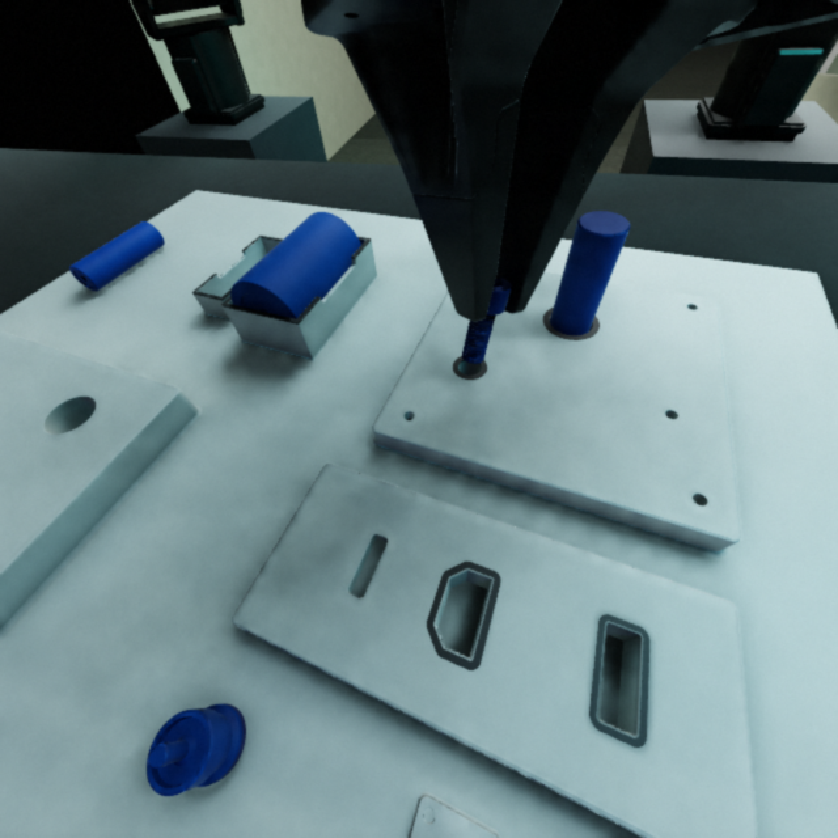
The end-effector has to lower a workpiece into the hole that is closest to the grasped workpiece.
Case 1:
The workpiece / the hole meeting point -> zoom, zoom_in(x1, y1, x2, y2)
zoom_in(420, 280, 560, 420)
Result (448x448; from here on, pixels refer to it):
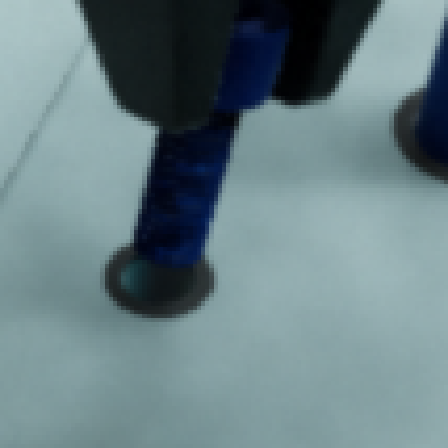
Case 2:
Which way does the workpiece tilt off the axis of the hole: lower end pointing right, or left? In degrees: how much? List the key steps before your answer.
Lower end at (167, 249)
10 mm back along its center line: (186, 172)
If it were straight, that would be at (172, 181)
The difference has a component of 13.2 px right
At about 9.48 px/mm, that's 13.2 / 9.48 = 1.4 mm
Its back end leans asin(1.4 / 10) = 8° that way, so its lower end points left
Answer: left, 8°
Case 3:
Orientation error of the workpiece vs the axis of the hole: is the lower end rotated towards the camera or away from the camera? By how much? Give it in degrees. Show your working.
If it were straight, the workpiece would be seen about 45° from end-on
It's seen about 57° from end-on
Its back end leans 57 - 45 = 12° away from the camera, so its lower end points towards the camera
Answer: towards, 12°
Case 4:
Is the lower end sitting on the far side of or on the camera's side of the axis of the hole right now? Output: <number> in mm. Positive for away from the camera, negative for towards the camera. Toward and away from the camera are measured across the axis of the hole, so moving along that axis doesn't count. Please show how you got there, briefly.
Lower end at (167, 249), hole at (158, 277)
Gap along the axis ≈ 7.3 mm
Pushed straight in, it lands at (163, 294)
Its miss has a component of 16.6 px towards the camera
Scale that way ≈ 6.16 px/mm
Offset = 16.6 / 6.16 = 2.7 mm
Answer: -2.7
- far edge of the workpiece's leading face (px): (167, 229)
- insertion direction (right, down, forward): [0.06, 0.59, 0.81]
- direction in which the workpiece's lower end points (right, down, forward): [-0.11, 0.72, 0.69]
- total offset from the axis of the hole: 2.8 mm
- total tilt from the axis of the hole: 14°
